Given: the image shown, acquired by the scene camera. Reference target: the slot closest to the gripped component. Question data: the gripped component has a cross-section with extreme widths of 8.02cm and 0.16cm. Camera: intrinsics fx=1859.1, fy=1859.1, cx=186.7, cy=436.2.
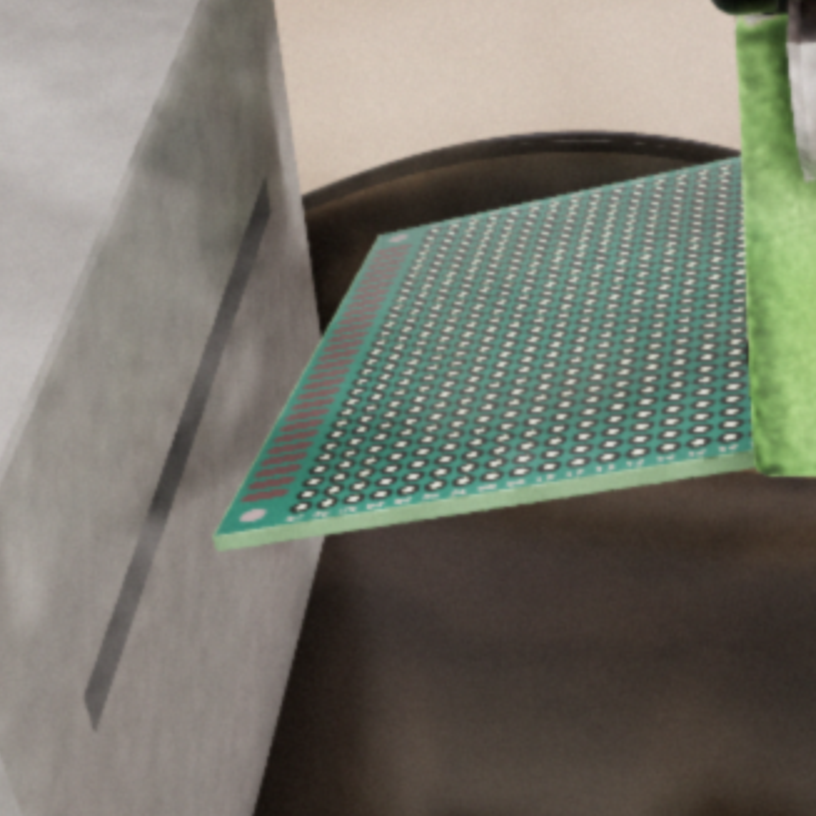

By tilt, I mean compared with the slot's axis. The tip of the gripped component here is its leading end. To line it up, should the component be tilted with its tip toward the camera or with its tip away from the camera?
Tilt it 6.5° with its tip toward the camera.
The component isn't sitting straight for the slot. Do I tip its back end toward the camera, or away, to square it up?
Away
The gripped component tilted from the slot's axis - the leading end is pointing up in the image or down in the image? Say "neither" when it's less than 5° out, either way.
Down
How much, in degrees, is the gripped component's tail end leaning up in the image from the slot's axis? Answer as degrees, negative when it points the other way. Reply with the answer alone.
12.9
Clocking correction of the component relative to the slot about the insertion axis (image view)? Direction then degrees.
CCW 18.3 deg
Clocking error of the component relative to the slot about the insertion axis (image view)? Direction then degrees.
CW 18.3 deg
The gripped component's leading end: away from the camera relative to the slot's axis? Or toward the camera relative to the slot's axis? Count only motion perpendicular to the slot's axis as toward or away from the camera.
Toward
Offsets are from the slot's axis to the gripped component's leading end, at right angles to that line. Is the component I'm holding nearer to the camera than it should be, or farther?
It's nearer than it should be.
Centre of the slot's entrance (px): (190, 418)
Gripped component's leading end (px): (310, 367)
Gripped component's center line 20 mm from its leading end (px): (488, 332)
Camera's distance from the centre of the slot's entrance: 21.1 cm
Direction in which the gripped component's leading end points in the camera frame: [-0.91, 0.17, 0.38]
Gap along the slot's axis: 14 mm
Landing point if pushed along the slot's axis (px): (185, 361)
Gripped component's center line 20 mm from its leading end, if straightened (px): (494, 376)
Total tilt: 14.4°
